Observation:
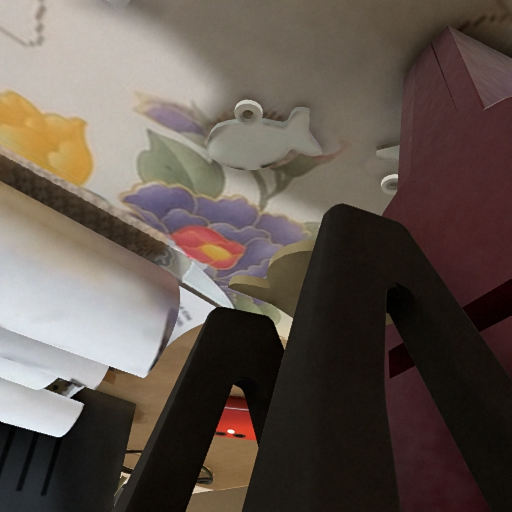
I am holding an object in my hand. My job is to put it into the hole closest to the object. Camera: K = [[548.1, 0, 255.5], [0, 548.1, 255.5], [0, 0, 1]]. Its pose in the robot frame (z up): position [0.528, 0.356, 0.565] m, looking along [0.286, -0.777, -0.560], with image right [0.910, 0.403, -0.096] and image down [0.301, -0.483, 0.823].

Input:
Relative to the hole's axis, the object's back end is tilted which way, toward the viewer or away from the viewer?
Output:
toward
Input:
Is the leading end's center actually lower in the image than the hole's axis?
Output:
yes
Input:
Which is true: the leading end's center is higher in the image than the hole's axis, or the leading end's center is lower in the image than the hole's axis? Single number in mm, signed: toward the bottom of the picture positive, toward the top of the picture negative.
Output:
+3
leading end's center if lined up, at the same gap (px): (409, 312)
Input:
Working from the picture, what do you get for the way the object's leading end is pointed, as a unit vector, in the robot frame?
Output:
[0.99, -0.14, 0.06]
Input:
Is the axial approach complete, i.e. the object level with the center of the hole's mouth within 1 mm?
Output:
no
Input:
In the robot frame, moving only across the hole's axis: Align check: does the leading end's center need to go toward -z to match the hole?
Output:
no
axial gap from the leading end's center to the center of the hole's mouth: 11 mm
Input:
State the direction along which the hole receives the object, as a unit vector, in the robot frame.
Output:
[1.00, 0.00, 0.00]
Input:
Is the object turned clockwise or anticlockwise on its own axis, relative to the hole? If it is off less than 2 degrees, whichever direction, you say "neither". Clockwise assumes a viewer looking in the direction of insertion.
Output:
clockwise
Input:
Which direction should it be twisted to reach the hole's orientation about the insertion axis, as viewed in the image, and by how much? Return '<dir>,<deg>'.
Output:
counterclockwise,13
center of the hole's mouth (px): (456, 327)
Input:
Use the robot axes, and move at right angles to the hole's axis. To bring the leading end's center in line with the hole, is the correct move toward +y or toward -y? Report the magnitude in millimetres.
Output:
7 mm +y
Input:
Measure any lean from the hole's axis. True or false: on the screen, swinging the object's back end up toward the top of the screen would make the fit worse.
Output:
True
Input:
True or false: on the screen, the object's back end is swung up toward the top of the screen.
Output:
True
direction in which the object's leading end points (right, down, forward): [0.83, 0.42, 0.36]
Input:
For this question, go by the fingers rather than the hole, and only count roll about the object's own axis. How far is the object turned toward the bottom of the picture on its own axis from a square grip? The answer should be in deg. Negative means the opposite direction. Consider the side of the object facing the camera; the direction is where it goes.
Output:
+13
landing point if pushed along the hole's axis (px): (434, 334)
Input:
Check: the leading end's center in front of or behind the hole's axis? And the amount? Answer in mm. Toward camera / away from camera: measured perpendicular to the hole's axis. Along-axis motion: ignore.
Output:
6 mm behind
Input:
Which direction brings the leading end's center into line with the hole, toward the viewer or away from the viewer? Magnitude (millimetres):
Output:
6 mm toward
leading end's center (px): (388, 320)
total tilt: 9 degrees
